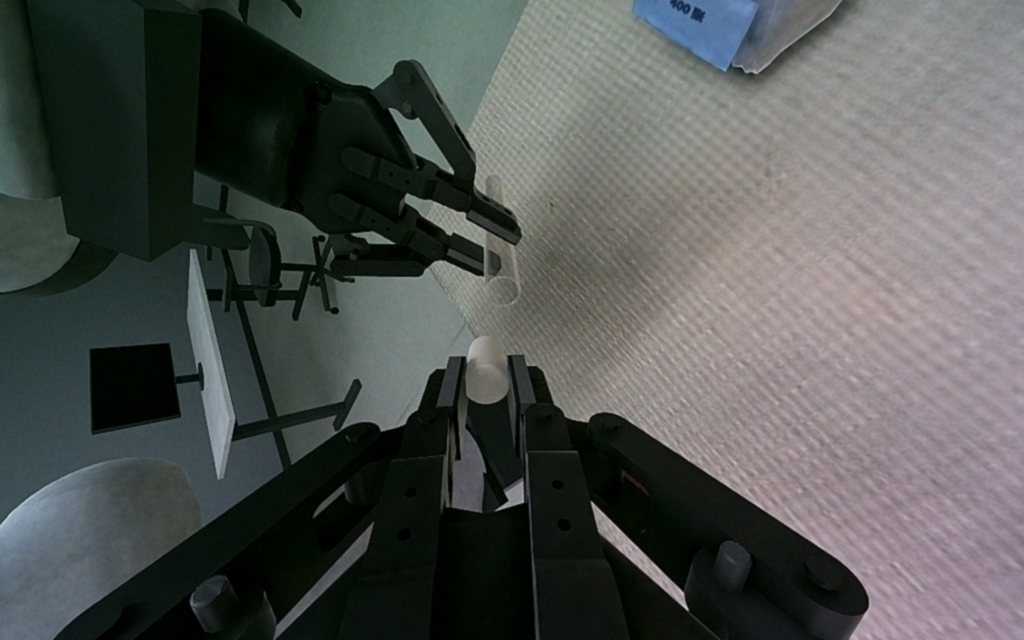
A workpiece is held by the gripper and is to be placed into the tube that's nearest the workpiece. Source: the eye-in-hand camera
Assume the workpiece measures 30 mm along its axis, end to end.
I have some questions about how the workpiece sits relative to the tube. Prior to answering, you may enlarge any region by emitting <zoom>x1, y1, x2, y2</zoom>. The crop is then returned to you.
<zoom>420, 260, 610, 450</zoom>
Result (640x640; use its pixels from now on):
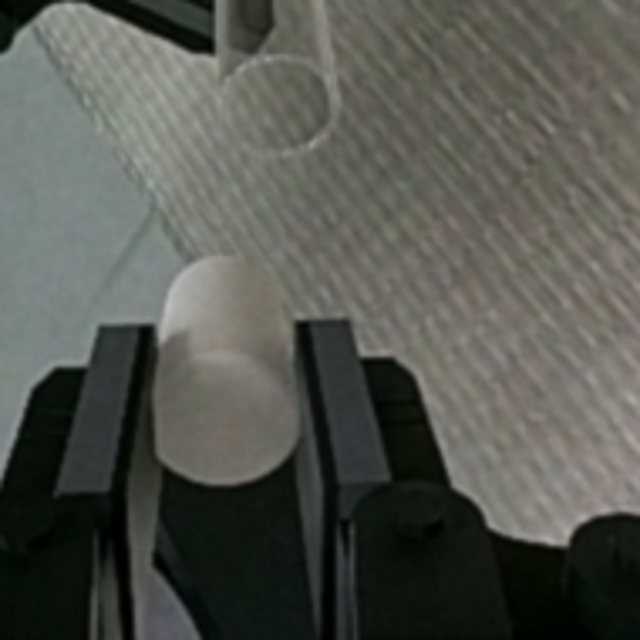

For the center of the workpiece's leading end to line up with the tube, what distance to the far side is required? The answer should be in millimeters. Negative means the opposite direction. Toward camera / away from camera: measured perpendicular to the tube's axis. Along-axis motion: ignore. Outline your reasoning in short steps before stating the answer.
Leading end at x=223, y=302, tube at x=278, y=109
Gap along the axis ≈ 34.4 mm
Pushed straight in, it lands at x=222, y=161
Its miss has a component of 49.3 px to the far side
Scale that way ≈ 4.94 px/mm
Offset = 49.3 / 4.94 = 10.0 mm
So: -10.0

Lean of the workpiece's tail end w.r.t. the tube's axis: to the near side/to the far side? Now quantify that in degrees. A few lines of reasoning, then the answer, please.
If it were straight, the workpiece would be seen about 43° from end-on
It's seen about 29° from end-on
Its tail end leans 43 - 29 = 14° to the near side, so its leading end points to the far side
So: 14 degrees to the near side

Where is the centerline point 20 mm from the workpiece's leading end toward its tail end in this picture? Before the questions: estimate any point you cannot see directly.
x=223, y=379

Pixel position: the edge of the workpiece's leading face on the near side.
x=220, y=252

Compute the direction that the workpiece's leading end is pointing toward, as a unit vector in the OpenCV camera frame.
[-0.07, -0.41, 0.91]

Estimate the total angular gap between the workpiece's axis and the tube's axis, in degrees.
14
